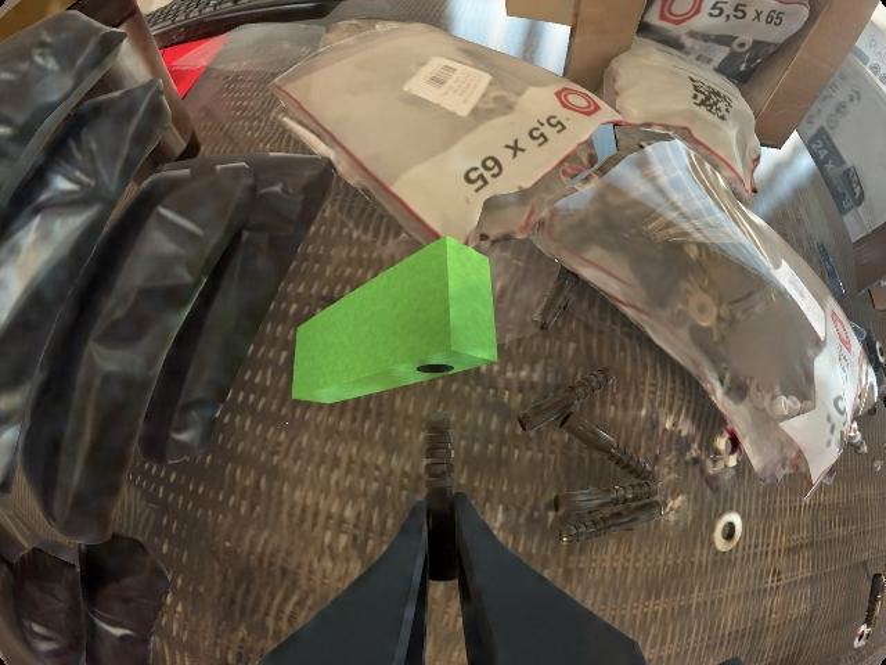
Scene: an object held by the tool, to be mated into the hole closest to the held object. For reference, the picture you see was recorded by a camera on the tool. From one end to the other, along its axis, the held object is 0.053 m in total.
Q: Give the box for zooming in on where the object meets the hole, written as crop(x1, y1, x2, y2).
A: crop(340, 350, 530, 540)
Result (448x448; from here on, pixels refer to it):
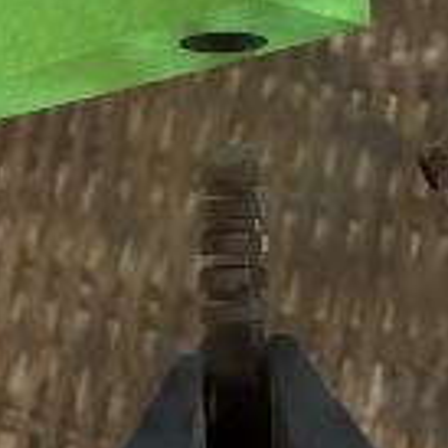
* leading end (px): [228, 147]
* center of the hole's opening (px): [223, 43]
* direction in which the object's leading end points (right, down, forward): [-0.04, -0.92, 0.39]
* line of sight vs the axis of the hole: 76 deg
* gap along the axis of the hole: 12.4 mm
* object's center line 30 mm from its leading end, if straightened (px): [235, 368]
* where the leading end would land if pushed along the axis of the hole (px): [225, 58]

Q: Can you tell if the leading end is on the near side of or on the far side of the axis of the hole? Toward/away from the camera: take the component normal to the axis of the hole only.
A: far side

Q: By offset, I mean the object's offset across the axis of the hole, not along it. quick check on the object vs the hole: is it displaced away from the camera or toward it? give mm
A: away from the camera, 8.9 mm
